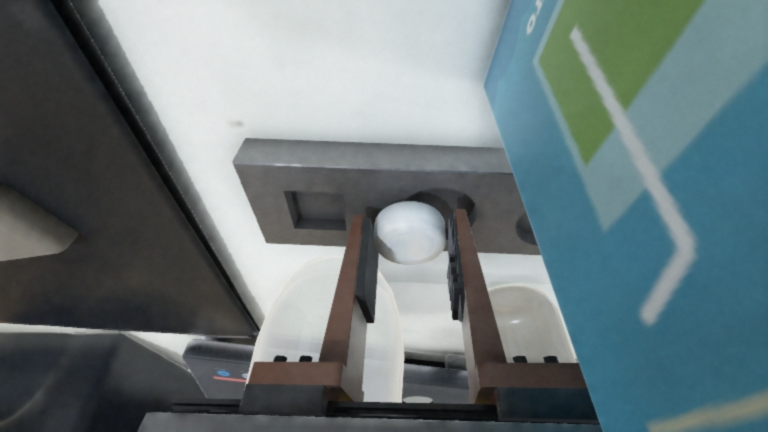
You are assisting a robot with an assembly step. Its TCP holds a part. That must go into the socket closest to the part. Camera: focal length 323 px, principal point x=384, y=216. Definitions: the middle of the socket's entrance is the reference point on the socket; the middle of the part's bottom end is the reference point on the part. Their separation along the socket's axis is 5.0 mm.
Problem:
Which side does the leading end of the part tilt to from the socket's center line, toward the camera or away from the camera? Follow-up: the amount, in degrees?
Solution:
0.0 degrees
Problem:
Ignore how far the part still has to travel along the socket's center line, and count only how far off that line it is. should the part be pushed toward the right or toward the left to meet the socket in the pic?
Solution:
toward the right
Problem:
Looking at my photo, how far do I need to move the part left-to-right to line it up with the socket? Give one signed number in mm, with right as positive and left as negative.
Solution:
+12.5 mm
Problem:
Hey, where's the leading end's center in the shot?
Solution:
x=409, y=225
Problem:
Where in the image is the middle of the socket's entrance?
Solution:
x=436, y=217
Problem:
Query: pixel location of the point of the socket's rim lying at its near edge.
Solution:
x=436, y=187
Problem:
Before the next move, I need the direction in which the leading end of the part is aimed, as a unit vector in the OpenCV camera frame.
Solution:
[0.05, -0.74, 0.67]
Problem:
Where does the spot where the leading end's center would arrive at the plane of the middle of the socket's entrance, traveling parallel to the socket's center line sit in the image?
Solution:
x=409, y=216
